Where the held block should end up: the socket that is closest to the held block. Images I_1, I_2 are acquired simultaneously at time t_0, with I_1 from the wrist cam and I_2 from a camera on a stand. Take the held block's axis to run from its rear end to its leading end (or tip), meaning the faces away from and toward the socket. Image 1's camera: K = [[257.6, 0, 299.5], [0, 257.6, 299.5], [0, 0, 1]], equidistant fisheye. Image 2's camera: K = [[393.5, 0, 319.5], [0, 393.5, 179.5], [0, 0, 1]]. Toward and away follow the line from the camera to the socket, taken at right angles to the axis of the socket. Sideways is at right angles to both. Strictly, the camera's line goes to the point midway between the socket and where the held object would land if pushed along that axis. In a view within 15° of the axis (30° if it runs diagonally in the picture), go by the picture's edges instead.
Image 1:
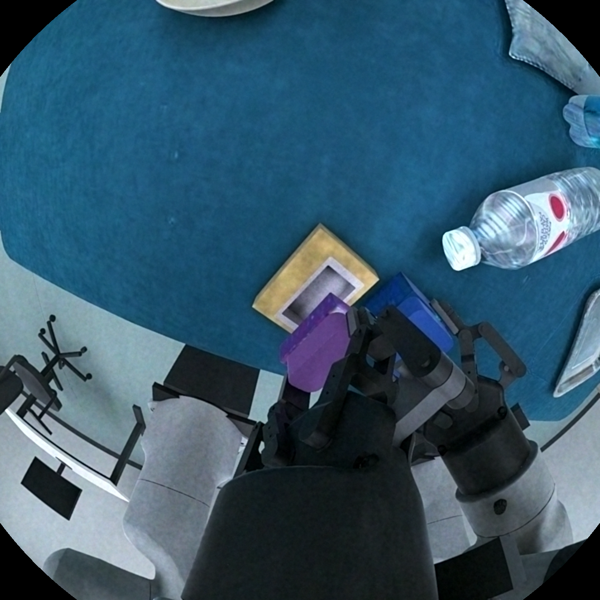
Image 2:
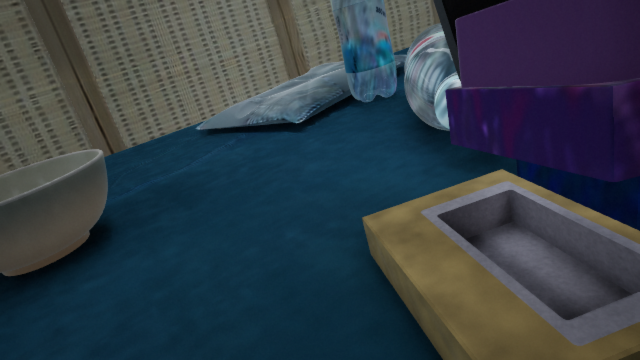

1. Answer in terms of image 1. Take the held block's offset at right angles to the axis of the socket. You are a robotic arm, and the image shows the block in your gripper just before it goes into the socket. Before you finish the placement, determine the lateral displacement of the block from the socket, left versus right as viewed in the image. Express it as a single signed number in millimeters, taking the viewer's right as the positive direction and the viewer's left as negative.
+1 mm

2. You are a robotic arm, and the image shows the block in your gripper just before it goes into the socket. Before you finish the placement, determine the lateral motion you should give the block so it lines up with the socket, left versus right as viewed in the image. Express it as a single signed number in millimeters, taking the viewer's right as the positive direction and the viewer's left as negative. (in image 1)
-1 mm

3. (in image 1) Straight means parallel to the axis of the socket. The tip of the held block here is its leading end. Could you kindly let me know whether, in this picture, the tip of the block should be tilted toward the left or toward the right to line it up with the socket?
The tip should be tilted toward the right.

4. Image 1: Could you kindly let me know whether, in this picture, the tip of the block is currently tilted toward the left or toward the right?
The tip is tilted toward the left.

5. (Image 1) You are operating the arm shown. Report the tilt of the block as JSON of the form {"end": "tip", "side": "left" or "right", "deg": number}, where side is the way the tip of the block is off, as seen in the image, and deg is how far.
{"end": "tip", "side": "left", "deg": 8}

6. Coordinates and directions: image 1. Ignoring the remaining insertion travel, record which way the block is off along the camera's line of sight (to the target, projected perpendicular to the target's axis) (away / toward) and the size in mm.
Away, 8 mm

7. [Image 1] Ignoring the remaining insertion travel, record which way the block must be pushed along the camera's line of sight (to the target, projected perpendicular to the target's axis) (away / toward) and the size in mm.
Toward, 8 mm

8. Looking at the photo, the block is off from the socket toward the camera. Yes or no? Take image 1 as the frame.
No
